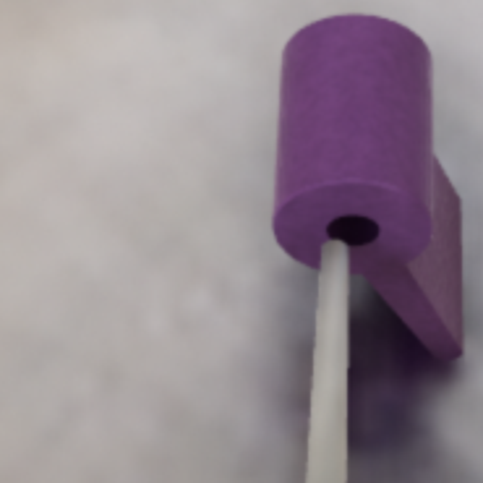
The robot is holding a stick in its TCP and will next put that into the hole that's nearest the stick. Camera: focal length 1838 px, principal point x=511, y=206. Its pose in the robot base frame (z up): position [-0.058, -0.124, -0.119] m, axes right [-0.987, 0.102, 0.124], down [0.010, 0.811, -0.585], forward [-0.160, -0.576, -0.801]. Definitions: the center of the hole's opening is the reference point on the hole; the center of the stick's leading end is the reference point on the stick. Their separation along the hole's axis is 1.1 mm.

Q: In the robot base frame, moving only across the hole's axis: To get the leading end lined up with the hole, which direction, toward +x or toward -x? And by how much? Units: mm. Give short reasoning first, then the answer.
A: Move to the right ≈ 2.3 mm, along [-1.00, 0.07, 0.03]
Move away from the viewer ≈ -1.8 mm, along [-0.03, 0.00, -1.00]
x: 2.3 × -1.0 + -1.8 × -0.03 = -2.2 mm
Final answer: 2.2 mm -x
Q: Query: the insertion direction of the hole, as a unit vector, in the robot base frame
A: [-0.07, -1.00, 0.00]
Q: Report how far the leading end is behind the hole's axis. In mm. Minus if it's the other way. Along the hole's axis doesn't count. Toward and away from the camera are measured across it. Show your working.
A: Leading end at x=335, y=244, hole at x=353, y=230
Gap along the axis ≈ 1.1 mm
Pushed straight in, it lands at x=335, y=238
Its miss has a component of 8.0 px away from the viewer
Scale that way ≈ 4.34 px/mm
Offset = 8.0 / 4.34 = 1.8 mm
Final answer: +1.8
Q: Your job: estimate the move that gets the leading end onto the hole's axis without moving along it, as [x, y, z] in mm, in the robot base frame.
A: [-2.2, 0.2, 1.9]
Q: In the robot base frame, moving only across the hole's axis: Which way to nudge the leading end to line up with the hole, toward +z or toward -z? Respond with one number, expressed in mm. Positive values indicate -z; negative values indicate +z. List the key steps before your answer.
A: Move to the right ≈ 2.3 mm, along [-1.00, 0.07, 0.03]
Move away from the viewer ≈ -1.8 mm, along [-0.03, 0.00, -1.00]
z: 2.3 × 0.03 + -1.8 × -1.0 = 1.9 mm
Final answer: -1.9
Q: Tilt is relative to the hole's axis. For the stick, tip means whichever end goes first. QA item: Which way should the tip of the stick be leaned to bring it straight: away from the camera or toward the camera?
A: The tip should be leaned 5° toward the camera.
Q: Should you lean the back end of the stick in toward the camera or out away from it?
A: away
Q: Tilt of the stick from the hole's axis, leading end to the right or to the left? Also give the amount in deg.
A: 0°
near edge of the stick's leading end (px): x=335, y=236
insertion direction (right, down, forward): [-0.03, -0.81, 0.59]
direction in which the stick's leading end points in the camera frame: [-0.03, -0.75, 0.66]
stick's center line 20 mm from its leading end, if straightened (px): x=331, y=375
